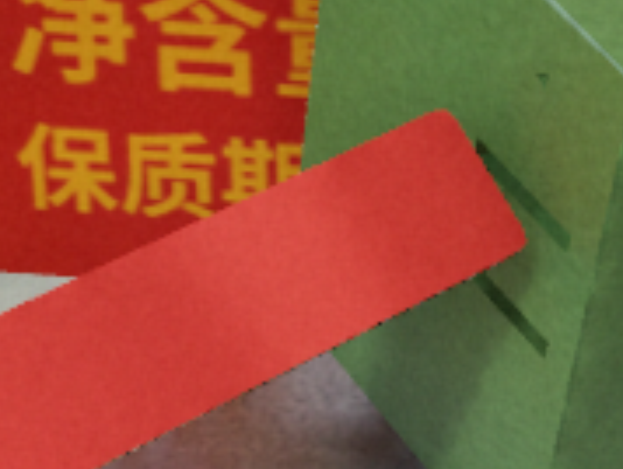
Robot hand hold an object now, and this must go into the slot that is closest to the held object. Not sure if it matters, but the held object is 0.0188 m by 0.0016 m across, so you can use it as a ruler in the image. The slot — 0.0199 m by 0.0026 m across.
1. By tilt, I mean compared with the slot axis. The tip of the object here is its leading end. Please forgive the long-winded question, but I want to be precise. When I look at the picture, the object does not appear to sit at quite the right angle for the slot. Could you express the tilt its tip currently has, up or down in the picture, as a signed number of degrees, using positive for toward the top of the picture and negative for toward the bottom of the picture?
+10°

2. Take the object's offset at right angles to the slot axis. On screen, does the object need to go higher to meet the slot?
No

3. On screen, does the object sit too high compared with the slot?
Yes

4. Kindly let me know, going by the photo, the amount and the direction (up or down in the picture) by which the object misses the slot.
Up, 3 mm

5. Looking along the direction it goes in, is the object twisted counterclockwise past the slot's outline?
No.

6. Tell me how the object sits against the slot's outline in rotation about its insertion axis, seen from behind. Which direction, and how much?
Clockwise, 31 degrees
